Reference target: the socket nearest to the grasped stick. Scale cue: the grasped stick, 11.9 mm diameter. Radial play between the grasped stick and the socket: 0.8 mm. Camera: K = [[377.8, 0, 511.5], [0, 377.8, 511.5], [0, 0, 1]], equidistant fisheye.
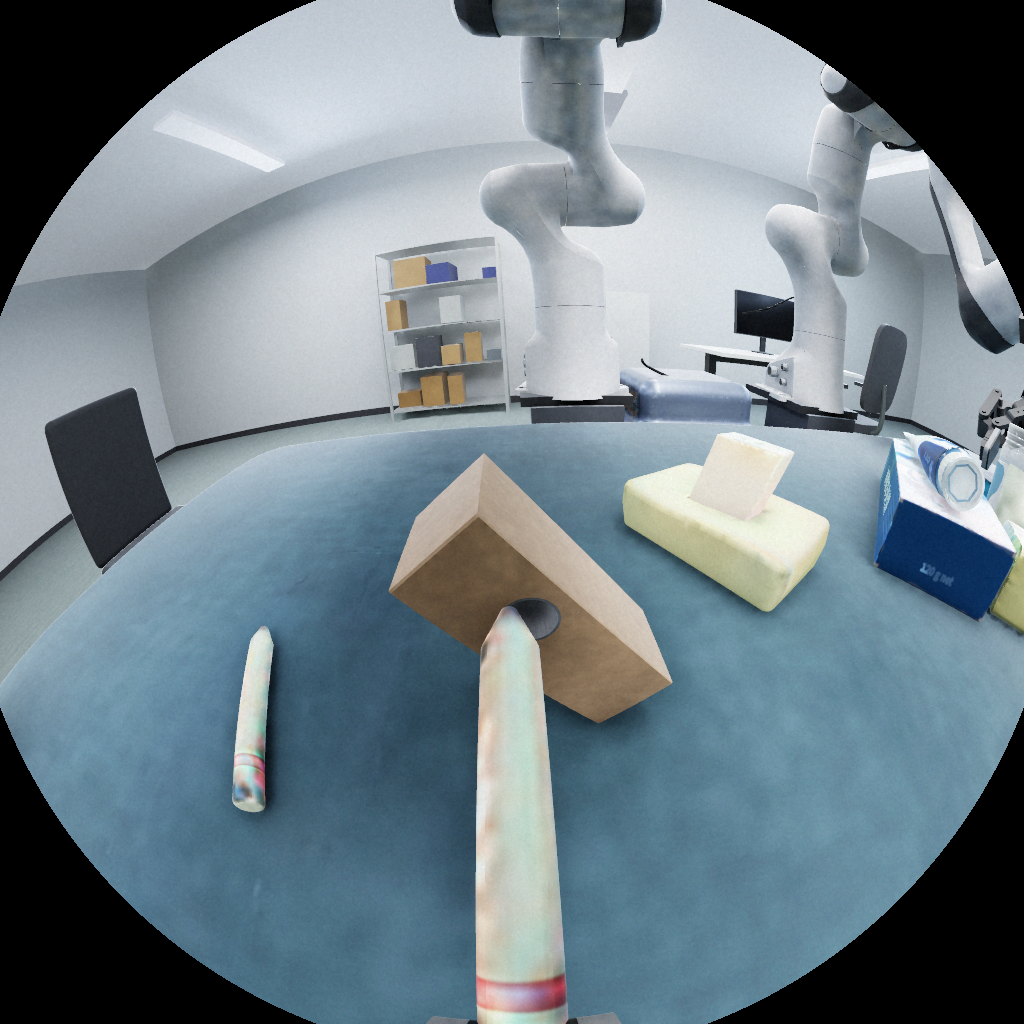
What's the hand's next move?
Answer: Tilt the grasped stick's rear end 5 degrees closer to the camera, pivoting on its leading end. Move the grasped stick 5 mm right and 6 mm farther from the camera. Then guide it straight in.
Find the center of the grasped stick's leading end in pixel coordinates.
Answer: (508, 610)
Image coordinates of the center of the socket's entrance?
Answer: (529, 620)
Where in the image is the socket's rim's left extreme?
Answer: (501, 622)
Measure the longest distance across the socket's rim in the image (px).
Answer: 57 px
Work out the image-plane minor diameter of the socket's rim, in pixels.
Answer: 40 px
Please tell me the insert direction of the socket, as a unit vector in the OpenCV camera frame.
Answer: [-0.03, -0.47, 0.88]
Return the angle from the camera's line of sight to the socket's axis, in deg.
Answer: 45 degrees
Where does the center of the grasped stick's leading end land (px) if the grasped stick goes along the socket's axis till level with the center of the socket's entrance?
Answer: (508, 604)
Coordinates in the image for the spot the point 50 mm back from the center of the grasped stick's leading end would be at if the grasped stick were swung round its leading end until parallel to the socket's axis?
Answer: (518, 839)
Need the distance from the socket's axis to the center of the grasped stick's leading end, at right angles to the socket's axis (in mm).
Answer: 8 mm
